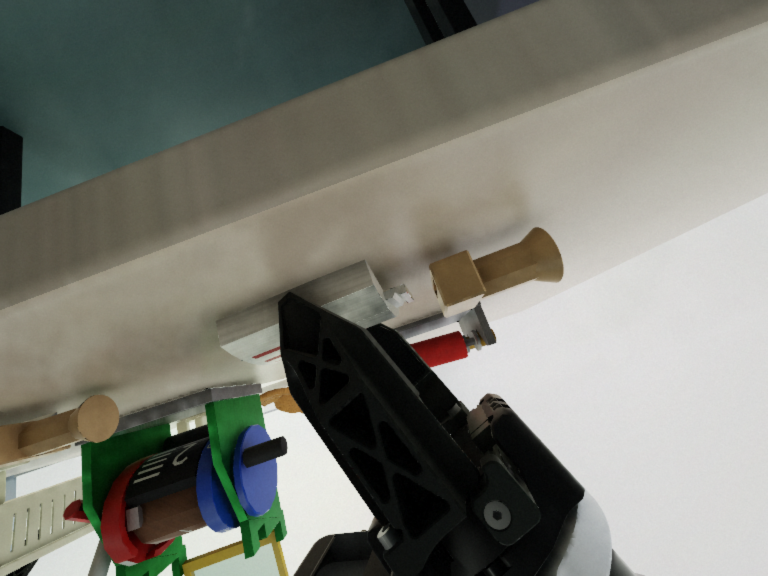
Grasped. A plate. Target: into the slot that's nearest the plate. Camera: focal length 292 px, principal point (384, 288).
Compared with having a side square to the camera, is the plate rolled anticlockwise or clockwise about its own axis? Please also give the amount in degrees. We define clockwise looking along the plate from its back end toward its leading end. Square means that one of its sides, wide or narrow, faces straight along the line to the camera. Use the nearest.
Anticlockwise, 12 degrees
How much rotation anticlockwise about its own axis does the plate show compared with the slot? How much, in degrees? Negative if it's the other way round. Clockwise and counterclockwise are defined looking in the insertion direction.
-1
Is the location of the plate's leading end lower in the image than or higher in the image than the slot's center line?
Higher
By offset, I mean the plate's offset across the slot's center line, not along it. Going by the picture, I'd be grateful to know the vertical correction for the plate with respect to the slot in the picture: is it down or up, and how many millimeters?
Down, 1.9 mm
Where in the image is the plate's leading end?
(409, 292)
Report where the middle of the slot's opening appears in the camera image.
(435, 288)
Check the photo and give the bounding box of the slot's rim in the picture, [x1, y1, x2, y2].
[432, 277, 437, 298]
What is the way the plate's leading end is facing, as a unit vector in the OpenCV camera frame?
[0.92, -0.37, -0.13]
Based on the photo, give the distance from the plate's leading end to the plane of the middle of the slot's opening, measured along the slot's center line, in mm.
10.2 mm
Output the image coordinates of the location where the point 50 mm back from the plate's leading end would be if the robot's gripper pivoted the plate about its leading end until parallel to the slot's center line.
(299, 333)
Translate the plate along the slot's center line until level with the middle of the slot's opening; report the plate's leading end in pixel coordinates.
(433, 284)
